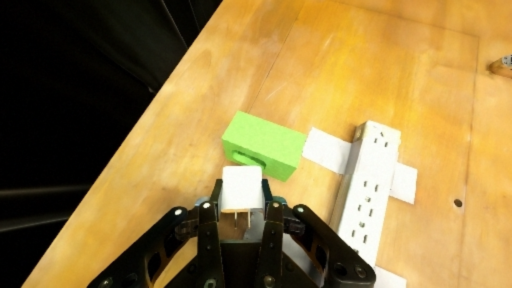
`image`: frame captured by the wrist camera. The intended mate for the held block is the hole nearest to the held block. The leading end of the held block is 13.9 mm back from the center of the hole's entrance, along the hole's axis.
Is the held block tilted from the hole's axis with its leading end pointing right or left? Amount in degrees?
left, 24 degrees
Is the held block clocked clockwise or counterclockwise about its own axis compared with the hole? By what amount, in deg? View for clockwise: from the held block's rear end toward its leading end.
clockwise, 1 degree
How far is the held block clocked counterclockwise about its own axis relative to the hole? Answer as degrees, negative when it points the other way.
-1
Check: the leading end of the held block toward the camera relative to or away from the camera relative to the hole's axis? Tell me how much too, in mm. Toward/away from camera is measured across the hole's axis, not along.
Can't tell exactly from this view: somewhere between 9.0 mm toward and 4.0 mm away. A closer look or another angle would help.
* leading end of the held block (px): [242, 170]
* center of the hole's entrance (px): [248, 160]
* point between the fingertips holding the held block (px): [242, 186]
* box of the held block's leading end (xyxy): [222, 165, 262, 174]
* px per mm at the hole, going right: 0.9
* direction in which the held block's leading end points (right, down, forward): [-0.04, -0.87, 0.48]
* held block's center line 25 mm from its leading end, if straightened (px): [232, 191]
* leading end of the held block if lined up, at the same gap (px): [243, 170]
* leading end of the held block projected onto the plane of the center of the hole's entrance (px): [247, 159]
